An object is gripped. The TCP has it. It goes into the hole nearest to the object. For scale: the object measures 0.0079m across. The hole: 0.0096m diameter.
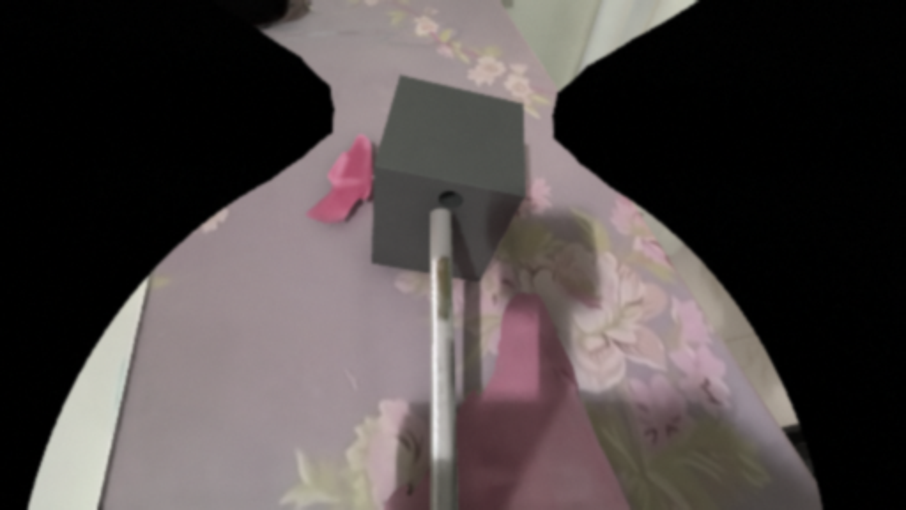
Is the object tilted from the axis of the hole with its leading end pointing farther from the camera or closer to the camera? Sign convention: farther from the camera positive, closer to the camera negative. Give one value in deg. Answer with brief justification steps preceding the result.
If it were straight, the object would be seen about 50° from end-on
It's seen about 62° from end-on
Its rear end leans 62 - 50 = 12° farther from the camera, so its leading end points closer to the camera
Answer: -12
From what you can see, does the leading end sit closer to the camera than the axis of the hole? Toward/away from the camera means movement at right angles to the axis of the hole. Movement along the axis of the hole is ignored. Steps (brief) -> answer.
Leading end at x=440, y=213, hole at x=450, y=199
Gap along the axis ≈ 5.5 mm
Pushed straight in, it lands at x=442, y=202
Its miss has a component of 3.8 px farther from the camera
Scale that way ≈ 1.7 px/mm
Offset = 3.8 / 1.7 = 2.2 mm
Answer: No
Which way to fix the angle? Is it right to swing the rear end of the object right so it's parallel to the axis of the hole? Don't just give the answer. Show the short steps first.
Leading end at x=440, y=213
50 mm back along its center line: x=442, y=344
If it were straight, that would be at x=424, y=335
The difference has a component of 19.5 px right
At about 3.07 px/mm, that's 19.5 / 3.07 = 6.4 mm
Its rear end leans asin(6.4 / 50) = 7° that way, so its leading end points left
Answer: No
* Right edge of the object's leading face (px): x=451, y=213
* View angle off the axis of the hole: 48°
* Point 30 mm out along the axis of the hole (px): x=443, y=264
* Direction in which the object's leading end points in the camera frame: [-0.02, -0.93, 0.38]
